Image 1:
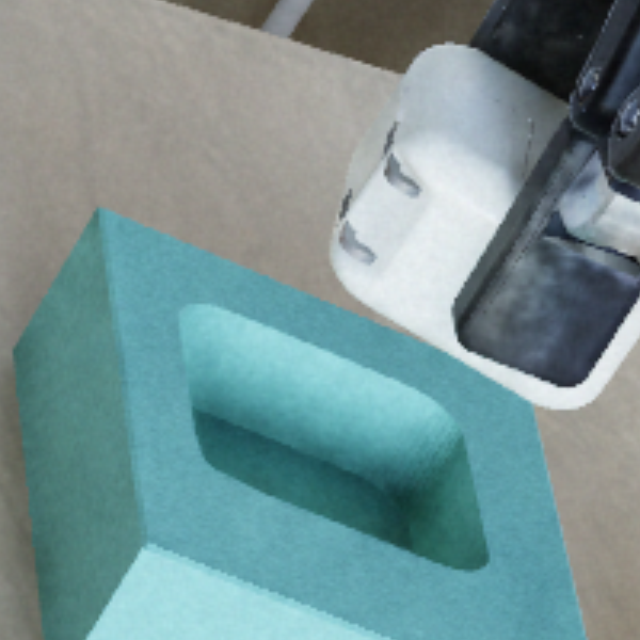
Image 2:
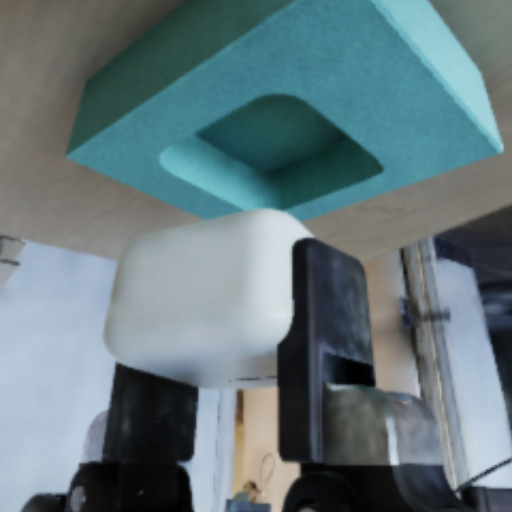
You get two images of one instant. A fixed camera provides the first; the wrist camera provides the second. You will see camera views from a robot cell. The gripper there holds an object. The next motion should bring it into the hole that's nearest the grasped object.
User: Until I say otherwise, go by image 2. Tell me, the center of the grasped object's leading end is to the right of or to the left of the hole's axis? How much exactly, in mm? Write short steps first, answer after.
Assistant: Leading end at [241, 250], hole at [270, 165]
Gap along the axis ≈ 26.7 mm
Pushed straight in, it lands at [245, 160]
Its miss has a component of 24.8 px left
Scale that way ≈ 3.58 px/mm
Offset = 24.8 / 3.58 = 6.9 mm
So: 6.9 mm left
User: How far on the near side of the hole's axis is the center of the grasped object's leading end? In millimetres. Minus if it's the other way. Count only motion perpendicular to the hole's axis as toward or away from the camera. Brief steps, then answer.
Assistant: Image 2: leading end at [241, 250], hole at [270, 165]
Image 1: leading end at [455, 299], hole at [332, 435]
Let g be the gap along the axis, d the offset away from image 2's camera, and s the offset to the right in image 2
s ≈ -6.9 mm
In image 2 it looks 21.3 mm out along the axis: 0.85 g + 0.53 d + 0.02 s = 21.3
In image 1 it looks 4.7 mm across the axis (right is positive): -0.93 d - 0.36 s = 4.7
Solving: g = 26.7 mm, d = -2.4 mm
So: 2.4
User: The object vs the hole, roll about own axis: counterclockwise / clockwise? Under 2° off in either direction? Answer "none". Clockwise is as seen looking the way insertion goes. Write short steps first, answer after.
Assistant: Across its leading end, its midline runs from [175, 263] to [317, 236]
Matched to the hole, that would run from [187, 269] to [307, 228]
So it's rolled about 13° clockwise
So: Clockwise
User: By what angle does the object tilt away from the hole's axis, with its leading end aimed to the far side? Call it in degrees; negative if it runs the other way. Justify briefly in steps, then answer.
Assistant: If it were straight, the object would be seen about 68° from end-on
It's seen about 66° from end-on
Its tail end leans 68 - 66 = 2° to the near side, so its leading end points to the far side
So: 2
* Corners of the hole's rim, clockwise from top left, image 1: [173, 287], [457, 405], [495, 586], [200, 467]
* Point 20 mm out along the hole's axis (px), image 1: [397, 331]
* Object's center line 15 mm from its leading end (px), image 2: [238, 311]
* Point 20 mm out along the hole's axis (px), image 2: [269, 230]
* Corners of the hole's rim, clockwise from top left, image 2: [145, 160], [282, 82], [392, 170], [261, 218]
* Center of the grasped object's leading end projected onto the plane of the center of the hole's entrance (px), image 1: [368, 438]
